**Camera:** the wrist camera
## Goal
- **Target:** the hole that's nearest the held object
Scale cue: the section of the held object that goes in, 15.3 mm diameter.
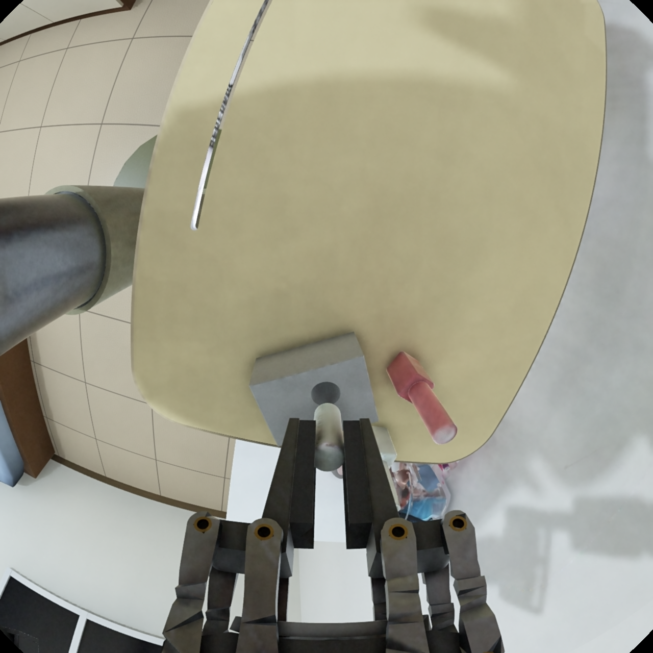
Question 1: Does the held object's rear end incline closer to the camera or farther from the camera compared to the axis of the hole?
Closer
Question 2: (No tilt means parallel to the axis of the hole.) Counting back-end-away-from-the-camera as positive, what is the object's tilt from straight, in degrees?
-14 degrees
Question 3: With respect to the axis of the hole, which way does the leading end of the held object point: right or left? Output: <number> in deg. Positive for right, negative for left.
2
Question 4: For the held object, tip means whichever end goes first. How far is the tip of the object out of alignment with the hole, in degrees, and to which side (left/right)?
2 degrees, right
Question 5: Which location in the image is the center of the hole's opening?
[325, 394]
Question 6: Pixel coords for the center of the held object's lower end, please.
[327, 414]
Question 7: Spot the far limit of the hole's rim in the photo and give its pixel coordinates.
[327, 405]
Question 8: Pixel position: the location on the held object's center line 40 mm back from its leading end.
[329, 449]
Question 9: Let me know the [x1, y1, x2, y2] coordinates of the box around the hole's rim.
[311, 381, 340, 405]
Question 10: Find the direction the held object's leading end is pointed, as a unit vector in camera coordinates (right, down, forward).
[-0.02, -0.13, 0.99]
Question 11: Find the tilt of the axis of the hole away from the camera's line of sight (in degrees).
34 deg
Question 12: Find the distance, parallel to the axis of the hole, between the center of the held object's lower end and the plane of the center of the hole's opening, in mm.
19 mm
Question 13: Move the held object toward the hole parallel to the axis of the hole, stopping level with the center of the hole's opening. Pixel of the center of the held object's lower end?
[324, 395]
